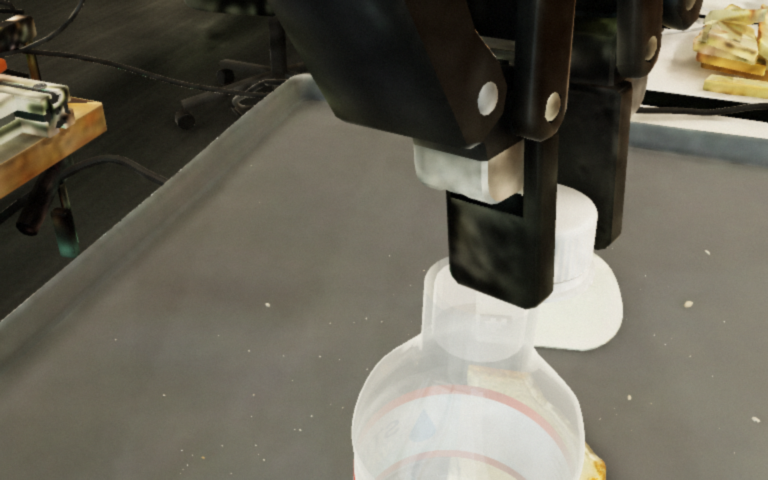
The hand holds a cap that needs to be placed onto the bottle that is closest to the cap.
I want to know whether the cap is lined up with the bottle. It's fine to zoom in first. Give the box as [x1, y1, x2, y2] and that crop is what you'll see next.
[370, 50, 730, 410]
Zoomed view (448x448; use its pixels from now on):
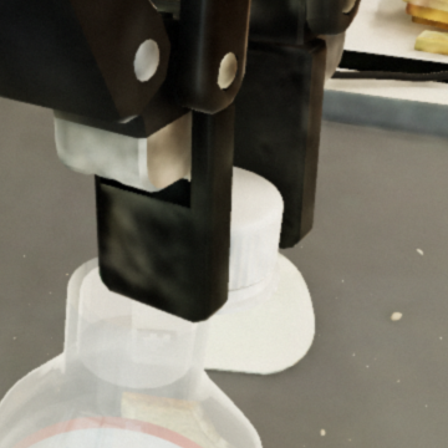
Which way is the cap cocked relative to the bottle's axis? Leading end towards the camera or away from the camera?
Towards
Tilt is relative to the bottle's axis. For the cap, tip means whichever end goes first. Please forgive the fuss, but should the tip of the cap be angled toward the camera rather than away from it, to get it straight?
No
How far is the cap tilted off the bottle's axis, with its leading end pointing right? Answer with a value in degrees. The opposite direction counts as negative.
3
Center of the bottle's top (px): (140, 292)
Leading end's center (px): (202, 273)
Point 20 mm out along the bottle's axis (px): (151, 199)
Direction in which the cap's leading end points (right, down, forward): [0.03, 0.86, 0.51]
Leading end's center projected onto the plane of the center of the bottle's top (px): (198, 294)
